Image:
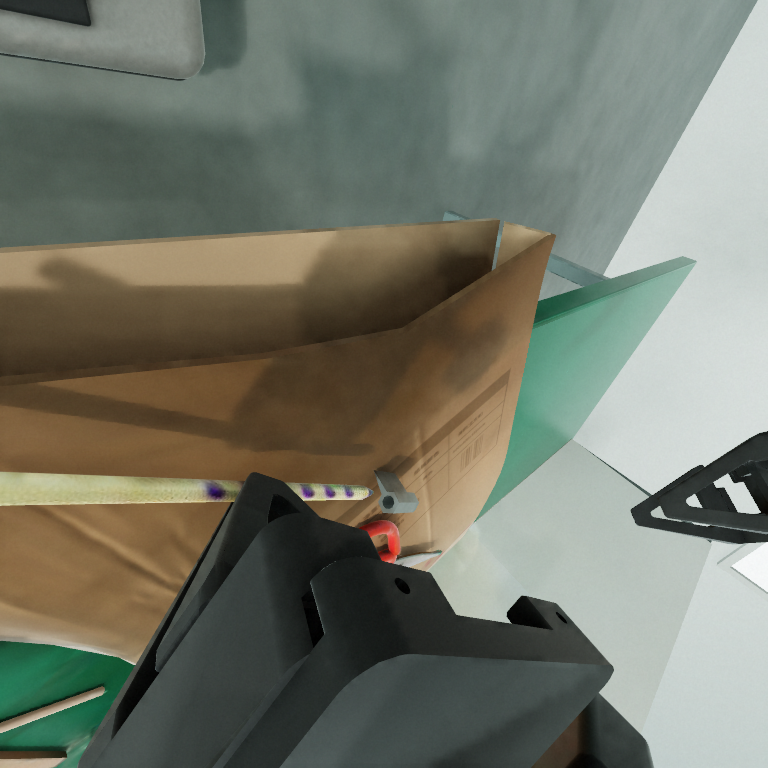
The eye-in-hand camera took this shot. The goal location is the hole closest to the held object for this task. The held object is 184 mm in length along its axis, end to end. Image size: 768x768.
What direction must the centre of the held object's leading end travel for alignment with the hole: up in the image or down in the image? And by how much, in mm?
Down, 5 mm

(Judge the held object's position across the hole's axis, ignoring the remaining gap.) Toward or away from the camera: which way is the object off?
Toward the camera

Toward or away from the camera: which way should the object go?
Away from the camera

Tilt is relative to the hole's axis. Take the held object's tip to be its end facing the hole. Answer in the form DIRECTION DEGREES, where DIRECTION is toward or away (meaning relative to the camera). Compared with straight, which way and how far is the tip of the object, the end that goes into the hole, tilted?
toward 3

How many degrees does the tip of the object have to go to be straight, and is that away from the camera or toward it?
3°, away from the camera

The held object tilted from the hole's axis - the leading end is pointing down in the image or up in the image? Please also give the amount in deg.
Up, 1 degree

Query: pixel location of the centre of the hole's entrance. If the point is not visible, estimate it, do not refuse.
(388, 502)

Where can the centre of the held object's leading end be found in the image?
(372, 492)

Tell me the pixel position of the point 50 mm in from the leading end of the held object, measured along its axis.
(312, 491)

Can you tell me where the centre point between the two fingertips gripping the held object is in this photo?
(259, 488)

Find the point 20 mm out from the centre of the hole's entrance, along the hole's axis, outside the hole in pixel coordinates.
(372, 502)

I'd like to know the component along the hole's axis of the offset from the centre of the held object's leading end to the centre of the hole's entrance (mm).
28 mm

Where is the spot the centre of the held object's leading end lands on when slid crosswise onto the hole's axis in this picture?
(365, 502)
